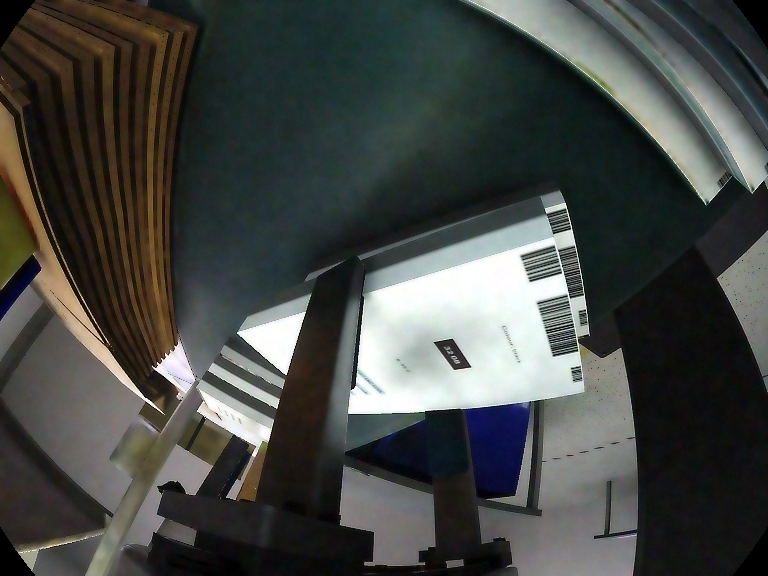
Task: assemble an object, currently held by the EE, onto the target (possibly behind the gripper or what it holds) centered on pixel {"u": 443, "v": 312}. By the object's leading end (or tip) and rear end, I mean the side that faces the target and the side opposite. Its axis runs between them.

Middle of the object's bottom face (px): [407, 327]
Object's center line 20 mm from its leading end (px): [399, 360]
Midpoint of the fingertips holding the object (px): [402, 341]
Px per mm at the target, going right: 1.8

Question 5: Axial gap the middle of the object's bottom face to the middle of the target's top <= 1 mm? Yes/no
No
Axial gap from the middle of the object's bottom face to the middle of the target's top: 22 mm
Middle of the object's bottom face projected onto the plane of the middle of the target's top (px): [417, 296]
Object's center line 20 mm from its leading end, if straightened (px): [397, 360]

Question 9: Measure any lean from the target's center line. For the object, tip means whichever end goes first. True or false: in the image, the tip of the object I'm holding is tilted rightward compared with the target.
False

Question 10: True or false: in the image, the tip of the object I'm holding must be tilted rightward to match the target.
True

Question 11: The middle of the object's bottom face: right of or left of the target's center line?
Left

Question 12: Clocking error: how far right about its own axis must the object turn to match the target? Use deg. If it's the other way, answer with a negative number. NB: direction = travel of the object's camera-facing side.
1.1

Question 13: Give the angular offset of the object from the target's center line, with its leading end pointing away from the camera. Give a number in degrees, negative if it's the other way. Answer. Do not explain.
0.4

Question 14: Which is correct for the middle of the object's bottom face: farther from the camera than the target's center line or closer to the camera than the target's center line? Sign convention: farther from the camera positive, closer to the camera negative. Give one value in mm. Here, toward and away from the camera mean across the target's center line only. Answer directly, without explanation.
-8

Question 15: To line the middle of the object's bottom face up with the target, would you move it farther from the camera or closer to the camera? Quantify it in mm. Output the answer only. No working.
Farther, 8 mm
